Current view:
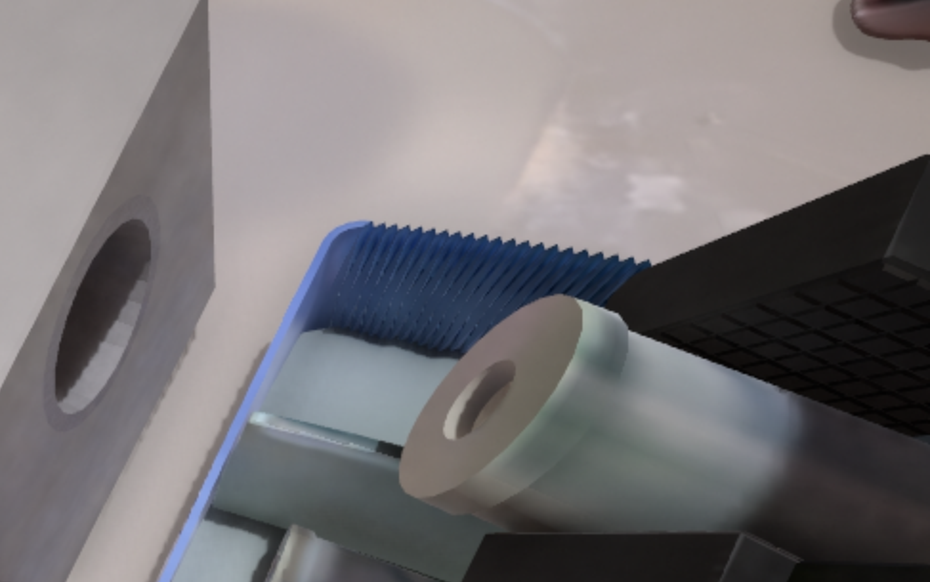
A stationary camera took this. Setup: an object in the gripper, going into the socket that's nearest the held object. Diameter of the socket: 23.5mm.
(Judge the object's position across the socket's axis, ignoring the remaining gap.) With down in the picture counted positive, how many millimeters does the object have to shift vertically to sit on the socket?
3.4 mm
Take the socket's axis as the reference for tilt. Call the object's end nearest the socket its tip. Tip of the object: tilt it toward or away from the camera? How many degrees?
Away, 13°
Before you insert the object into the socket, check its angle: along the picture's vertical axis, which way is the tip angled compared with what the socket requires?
Up
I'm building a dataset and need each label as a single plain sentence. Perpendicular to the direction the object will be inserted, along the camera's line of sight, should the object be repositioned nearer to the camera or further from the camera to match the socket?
It should be repositioned further from the camera.
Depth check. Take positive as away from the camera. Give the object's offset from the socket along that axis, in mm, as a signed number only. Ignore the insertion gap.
-4.9
